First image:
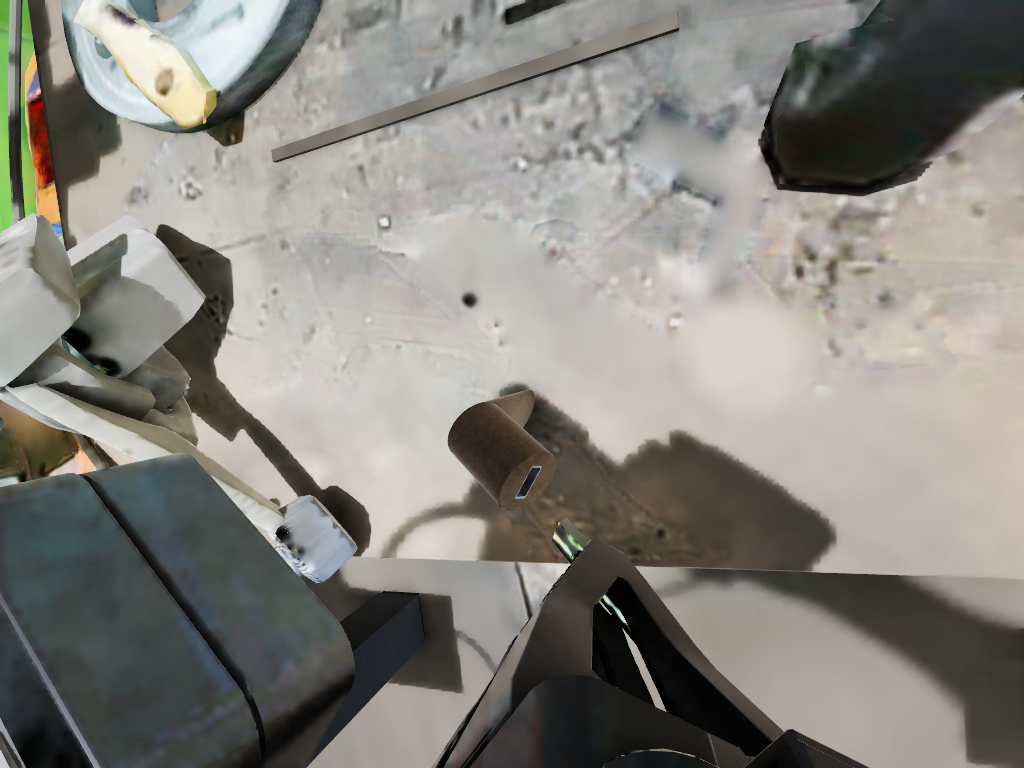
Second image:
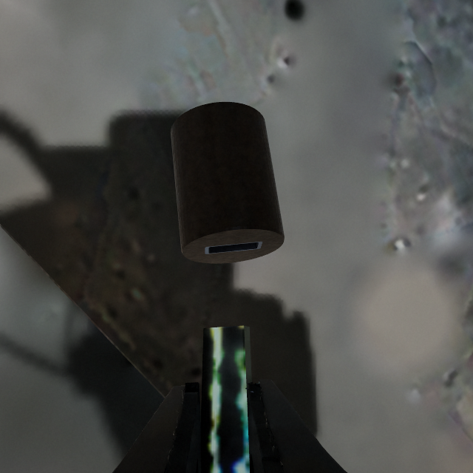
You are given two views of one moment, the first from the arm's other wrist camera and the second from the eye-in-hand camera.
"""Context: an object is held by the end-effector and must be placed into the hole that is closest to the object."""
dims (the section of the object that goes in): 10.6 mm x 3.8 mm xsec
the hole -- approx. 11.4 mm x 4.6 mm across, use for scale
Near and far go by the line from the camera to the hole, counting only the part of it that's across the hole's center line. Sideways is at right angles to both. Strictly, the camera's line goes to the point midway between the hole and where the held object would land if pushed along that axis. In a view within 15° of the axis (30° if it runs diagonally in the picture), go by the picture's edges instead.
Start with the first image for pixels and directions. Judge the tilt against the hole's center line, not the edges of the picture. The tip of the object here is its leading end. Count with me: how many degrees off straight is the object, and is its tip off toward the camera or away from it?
6 degrees, toward the camera.
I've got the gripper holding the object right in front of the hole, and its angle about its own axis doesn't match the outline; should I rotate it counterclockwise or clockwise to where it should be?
Rotate it 26° clockwise.
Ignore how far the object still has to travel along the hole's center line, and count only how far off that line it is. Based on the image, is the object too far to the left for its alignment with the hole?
Yes
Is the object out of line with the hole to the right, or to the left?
left
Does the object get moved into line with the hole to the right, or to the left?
right
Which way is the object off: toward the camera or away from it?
Away from the camera, 1.6 mm.
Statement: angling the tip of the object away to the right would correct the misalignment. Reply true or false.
false
